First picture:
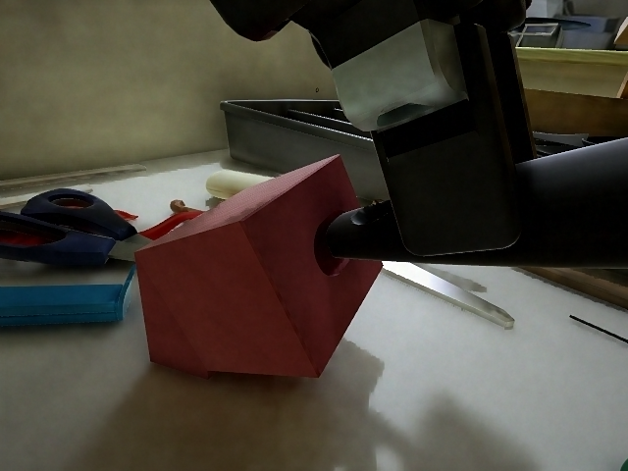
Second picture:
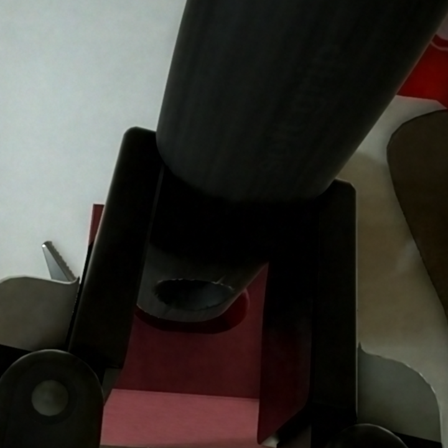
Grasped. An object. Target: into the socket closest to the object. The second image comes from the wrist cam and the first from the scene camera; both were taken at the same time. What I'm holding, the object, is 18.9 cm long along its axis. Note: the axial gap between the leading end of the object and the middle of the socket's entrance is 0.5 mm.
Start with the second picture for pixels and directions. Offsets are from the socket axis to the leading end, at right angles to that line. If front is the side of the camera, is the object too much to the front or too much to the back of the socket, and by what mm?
Too much to the front, 2 mm.
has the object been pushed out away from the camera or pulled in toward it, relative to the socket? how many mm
pulled in toward the camera, 2 mm
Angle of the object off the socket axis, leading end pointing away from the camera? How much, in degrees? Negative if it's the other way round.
-4
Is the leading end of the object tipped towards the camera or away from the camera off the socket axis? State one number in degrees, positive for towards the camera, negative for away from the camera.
4
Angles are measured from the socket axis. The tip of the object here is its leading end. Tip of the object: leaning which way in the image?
Left
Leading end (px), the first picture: [340, 234]
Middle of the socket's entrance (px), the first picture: [336, 241]
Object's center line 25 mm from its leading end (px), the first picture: [421, 224]
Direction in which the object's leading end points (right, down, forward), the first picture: [-0.77, 0.09, 0.64]
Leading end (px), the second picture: [177, 300]
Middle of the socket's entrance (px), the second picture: [189, 297]
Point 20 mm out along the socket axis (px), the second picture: [201, 251]
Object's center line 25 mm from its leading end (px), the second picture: [206, 236]
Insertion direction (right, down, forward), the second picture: [-0.09, 0.52, 0.85]
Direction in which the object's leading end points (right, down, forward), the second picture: [-0.19, 0.54, 0.82]
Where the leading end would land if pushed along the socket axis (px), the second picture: [177, 301]
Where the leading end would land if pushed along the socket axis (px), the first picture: [338, 234]
